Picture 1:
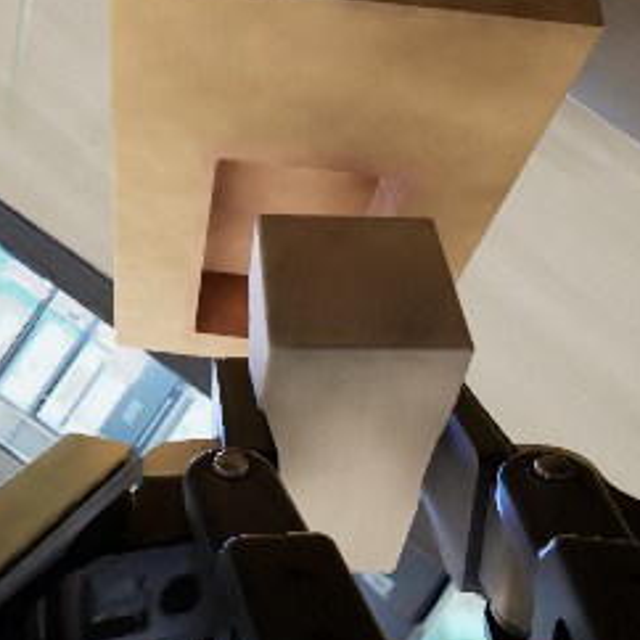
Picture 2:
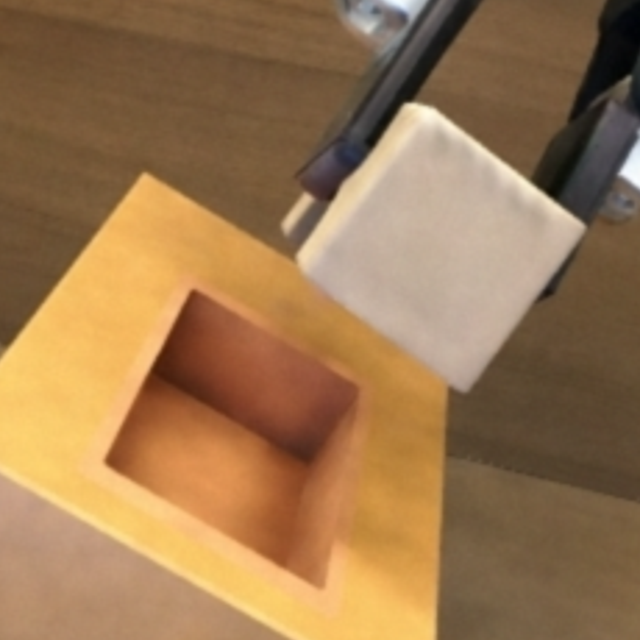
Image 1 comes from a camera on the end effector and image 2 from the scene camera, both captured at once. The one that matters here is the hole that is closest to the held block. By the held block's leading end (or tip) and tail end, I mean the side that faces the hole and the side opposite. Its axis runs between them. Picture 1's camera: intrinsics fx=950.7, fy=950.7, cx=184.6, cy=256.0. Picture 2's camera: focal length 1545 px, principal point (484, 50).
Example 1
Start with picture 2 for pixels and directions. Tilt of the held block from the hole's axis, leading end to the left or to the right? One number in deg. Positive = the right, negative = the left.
-3

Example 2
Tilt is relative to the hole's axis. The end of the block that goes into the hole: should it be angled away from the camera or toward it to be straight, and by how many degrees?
Away from the camera, 16°

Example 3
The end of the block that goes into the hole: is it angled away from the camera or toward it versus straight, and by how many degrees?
Toward the camera, 16°

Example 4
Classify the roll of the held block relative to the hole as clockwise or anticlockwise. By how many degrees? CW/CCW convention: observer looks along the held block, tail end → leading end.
1° anticlockwise

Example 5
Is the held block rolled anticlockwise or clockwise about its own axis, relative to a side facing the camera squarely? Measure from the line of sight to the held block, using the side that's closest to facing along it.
Anticlockwise

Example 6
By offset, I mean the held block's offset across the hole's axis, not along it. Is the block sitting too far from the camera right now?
Yes
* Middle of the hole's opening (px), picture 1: (286, 267)
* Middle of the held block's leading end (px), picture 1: (319, 341)
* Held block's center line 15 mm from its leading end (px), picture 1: (330, 406)
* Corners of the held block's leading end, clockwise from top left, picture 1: (255, 211), (435, 215), (370, 443), (228, 441)
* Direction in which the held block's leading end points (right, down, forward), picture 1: [-0.01, -0.67, 0.74]
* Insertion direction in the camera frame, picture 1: [0.10, -0.84, 0.54]
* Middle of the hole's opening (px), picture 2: (249, 419)
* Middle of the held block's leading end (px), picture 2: (361, 301)
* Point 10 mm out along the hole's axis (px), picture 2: (283, 368)
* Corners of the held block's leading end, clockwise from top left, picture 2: (278, 226), (409, 323), (466, 397), (298, 273)
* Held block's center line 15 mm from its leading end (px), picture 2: (419, 224)
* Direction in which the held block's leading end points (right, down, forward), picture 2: [-0.60, 0.79, -0.11]
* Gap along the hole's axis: 21.7 mm
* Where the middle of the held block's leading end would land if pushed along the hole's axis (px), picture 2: (289, 410)
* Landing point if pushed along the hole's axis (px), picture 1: (322, 243)
